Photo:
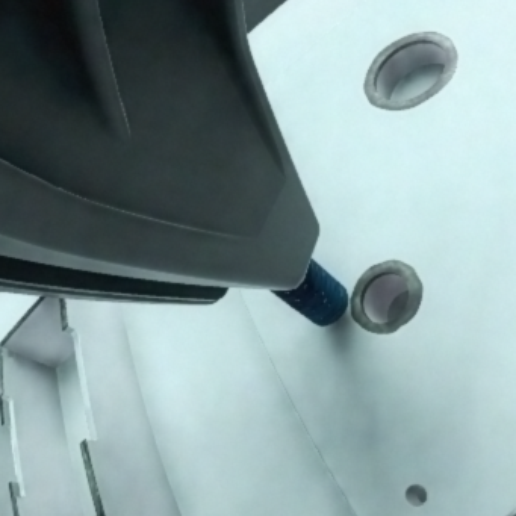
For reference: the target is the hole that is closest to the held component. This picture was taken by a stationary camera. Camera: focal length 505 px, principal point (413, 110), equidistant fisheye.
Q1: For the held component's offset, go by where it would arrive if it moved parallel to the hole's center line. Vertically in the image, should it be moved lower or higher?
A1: Higher

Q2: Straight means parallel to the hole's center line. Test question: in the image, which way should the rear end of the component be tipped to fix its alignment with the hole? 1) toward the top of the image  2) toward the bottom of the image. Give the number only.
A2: 2

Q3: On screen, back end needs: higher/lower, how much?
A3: Lower, 7°

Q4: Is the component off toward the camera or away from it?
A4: away

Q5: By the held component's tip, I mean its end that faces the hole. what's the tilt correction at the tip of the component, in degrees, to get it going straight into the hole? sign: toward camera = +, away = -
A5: -5°

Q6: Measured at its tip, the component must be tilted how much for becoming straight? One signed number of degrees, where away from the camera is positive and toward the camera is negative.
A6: +5°
